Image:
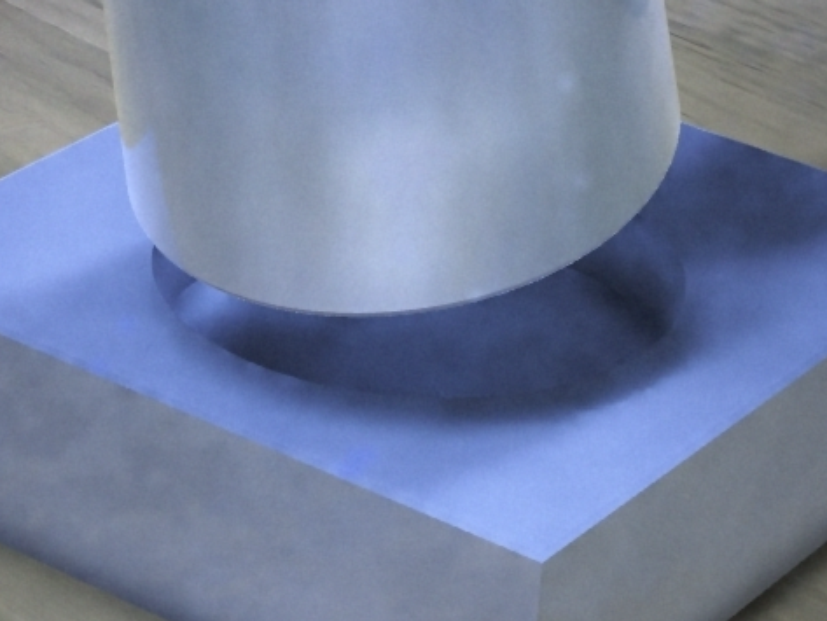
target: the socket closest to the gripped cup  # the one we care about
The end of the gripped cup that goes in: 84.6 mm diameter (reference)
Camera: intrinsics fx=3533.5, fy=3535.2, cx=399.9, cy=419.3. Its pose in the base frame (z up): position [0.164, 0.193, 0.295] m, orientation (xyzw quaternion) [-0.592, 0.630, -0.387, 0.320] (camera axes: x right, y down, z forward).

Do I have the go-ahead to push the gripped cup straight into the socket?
Not yet. Swing the gripped cup's back end 9° to the right and 11° away from the viewer, pivoting on its bottom. Shift the gripped cup 3.7 mm to the right and 15.4 mm away from the viewer. Then slide it straight in.
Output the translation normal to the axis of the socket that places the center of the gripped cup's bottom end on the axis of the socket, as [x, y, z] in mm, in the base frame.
[14.8, -5.6, 0.0]
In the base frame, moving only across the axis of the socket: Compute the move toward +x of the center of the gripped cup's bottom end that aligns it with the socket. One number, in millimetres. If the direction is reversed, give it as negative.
14.8
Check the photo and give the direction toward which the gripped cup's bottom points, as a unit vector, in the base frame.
[0.16, -0.19, -0.97]
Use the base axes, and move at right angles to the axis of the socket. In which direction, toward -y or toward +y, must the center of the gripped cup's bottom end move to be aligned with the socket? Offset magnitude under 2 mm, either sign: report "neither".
-y
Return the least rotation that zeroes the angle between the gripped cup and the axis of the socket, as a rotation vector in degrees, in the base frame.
[11, 10, 0]
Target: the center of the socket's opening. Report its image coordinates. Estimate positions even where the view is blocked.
[419, 265]
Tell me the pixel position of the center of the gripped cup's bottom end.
[403, 145]
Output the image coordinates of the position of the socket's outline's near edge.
[412, 397]
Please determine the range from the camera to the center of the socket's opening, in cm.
56.2 cm
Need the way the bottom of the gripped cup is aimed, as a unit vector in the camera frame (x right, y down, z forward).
[0.12, 0.76, 0.64]
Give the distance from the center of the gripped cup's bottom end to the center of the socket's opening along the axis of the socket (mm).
28.1 mm
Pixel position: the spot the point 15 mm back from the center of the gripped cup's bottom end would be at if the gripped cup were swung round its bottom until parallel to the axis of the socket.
[408, 54]
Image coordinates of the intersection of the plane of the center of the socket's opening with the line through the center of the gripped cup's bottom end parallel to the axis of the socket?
[393, 309]
